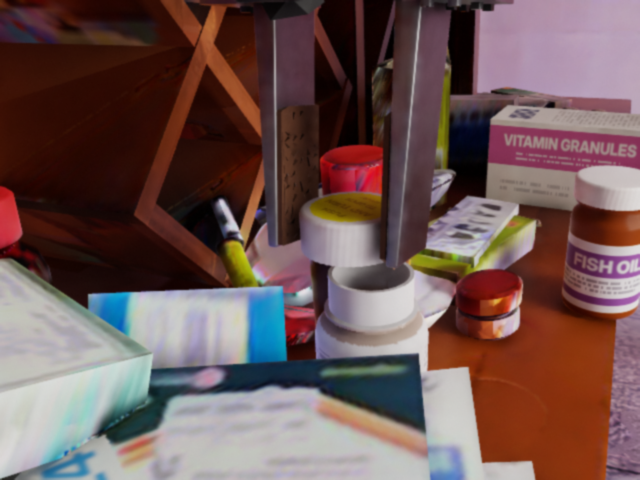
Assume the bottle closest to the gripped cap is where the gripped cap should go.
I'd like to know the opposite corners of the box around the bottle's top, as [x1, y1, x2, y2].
[328, 254, 414, 292]
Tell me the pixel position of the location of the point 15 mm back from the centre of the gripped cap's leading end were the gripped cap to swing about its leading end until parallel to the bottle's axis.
(351, 206)
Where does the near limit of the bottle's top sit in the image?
(371, 292)
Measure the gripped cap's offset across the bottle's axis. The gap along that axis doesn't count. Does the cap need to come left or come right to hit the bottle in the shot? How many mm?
Right, 6.5 mm
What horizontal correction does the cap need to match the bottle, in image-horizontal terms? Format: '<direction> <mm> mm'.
right 6.5 mm
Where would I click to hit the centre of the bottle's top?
(370, 272)
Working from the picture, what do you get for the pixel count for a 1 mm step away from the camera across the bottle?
1.2
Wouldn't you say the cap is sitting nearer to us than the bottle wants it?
No
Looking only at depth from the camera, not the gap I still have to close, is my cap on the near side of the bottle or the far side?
It's on the far side.
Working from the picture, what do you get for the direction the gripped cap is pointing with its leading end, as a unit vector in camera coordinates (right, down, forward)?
[0.04, 0.92, 0.38]
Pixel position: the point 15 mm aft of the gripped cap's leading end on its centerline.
(351, 206)
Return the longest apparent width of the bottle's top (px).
86 px
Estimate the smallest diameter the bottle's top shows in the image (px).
38 px
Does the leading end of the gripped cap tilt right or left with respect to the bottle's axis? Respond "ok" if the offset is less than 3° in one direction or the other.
ok
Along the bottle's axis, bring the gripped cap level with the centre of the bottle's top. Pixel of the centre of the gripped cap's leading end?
(352, 265)
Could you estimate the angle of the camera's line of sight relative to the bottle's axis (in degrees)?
64.1°
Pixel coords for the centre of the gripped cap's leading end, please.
(352, 245)
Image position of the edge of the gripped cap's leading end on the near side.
(352, 267)
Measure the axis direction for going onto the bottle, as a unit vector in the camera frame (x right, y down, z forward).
[0.04, 0.92, 0.39]
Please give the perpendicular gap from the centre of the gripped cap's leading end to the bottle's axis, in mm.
8.9 mm
